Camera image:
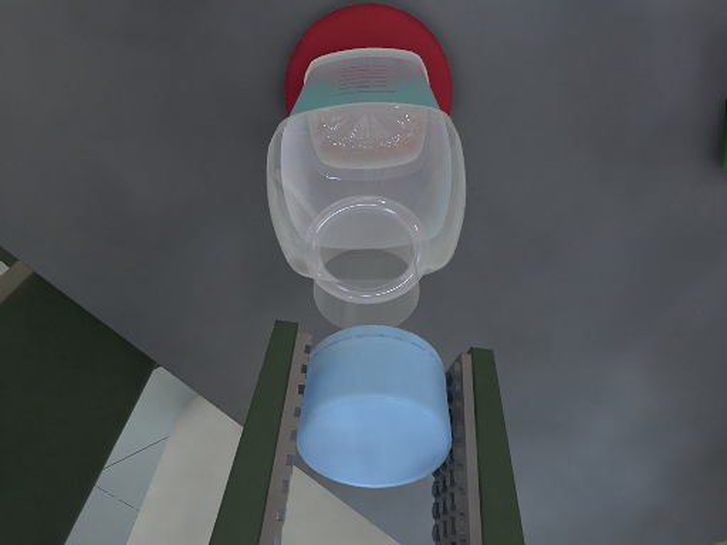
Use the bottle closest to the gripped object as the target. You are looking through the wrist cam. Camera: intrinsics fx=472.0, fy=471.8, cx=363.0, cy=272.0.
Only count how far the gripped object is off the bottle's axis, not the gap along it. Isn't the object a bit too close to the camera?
No
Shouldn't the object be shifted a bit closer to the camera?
Yes
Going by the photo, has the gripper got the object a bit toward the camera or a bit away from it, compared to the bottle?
A bit away from the camera, 13.2 mm.
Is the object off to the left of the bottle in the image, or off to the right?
It's off to the right.
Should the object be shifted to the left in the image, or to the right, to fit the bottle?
It should be shifted to the left.
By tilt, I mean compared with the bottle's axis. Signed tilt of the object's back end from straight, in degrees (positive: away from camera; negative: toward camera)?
+2.2°
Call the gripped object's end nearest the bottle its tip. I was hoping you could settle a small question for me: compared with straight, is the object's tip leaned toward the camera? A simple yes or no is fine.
Yes
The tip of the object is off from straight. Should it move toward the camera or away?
away
